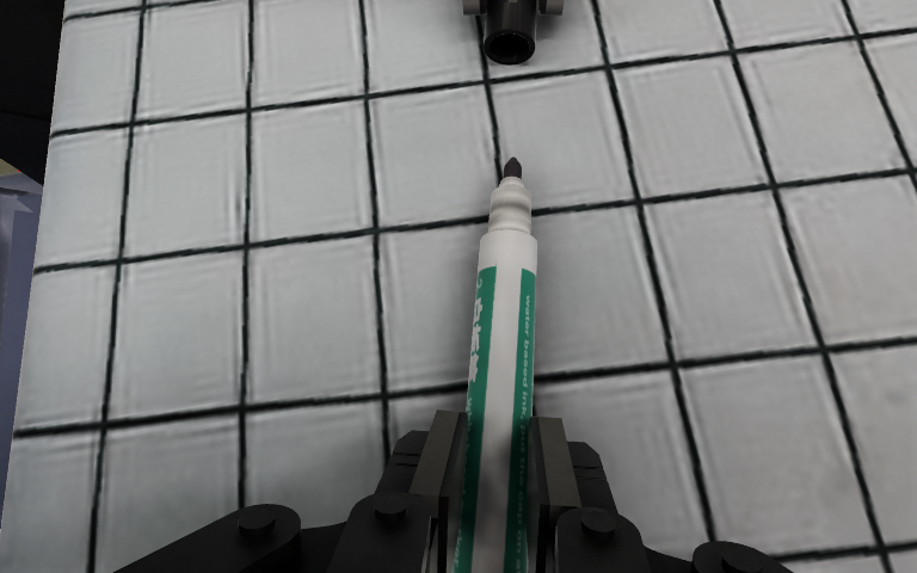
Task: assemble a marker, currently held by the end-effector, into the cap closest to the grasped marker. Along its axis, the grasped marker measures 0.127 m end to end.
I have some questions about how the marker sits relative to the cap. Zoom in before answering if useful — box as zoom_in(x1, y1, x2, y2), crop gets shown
zoom_in(390, 10, 680, 300)
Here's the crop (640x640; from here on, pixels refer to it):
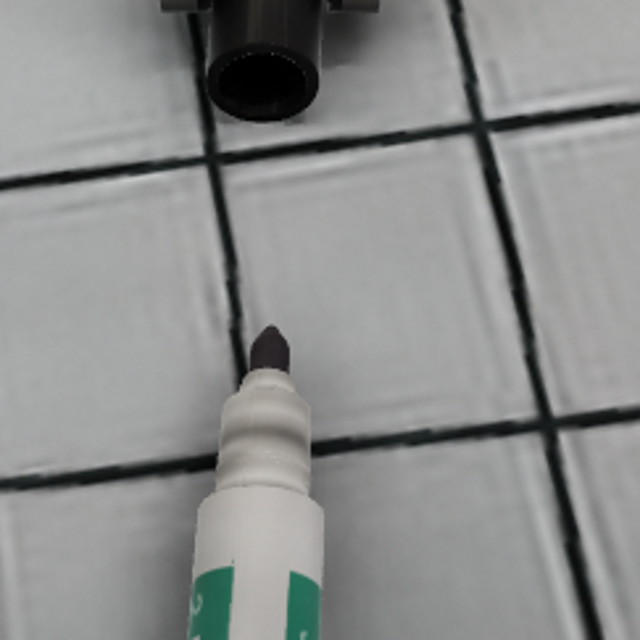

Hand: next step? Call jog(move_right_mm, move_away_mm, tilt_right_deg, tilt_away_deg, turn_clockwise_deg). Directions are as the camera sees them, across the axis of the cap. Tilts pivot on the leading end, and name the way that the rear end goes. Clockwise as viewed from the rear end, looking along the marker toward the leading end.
jog(-2.9, 3.2, 0, 3, 0)
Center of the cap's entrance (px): (262, 85)
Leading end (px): (271, 327)
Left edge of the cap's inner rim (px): (217, 84)
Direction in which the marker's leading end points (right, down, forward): [0.08, -0.93, 0.37]
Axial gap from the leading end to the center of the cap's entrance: 0.040 m
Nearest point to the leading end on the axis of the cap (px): (247, 339)
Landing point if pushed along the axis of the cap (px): (284, 69)
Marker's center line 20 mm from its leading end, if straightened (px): (264, 472)
